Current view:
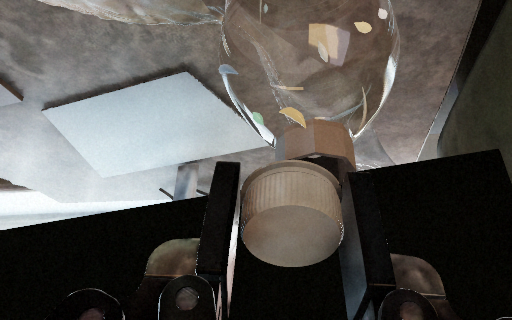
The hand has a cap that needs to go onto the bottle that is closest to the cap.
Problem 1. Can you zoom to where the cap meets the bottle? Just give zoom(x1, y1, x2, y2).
zoom(180, 80, 390, 290)
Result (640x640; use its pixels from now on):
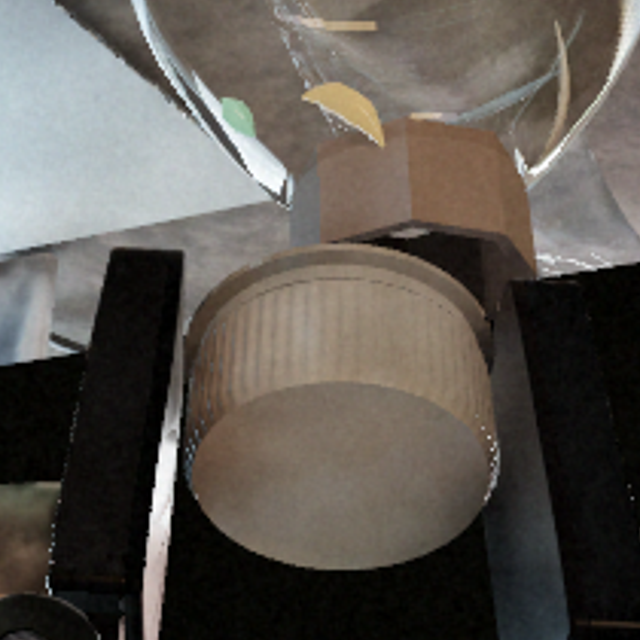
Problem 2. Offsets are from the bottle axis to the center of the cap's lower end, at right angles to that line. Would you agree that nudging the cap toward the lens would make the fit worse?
No
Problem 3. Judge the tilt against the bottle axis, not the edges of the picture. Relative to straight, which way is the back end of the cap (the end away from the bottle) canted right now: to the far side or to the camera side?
Camera side
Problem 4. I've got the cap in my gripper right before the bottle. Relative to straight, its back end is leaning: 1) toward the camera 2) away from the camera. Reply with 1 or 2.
1
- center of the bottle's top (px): (413, 283)
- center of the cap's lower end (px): (338, 357)
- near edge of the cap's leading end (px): (329, 241)
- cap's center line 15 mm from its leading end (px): (339, 477)
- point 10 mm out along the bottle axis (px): (419, 374)
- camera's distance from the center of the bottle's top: 12.9 cm
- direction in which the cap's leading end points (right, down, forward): [0.05, -0.65, 0.75]
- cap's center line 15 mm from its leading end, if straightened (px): (343, 503)
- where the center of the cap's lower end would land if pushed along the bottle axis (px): (336, 294)
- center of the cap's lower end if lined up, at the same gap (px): (417, 348)
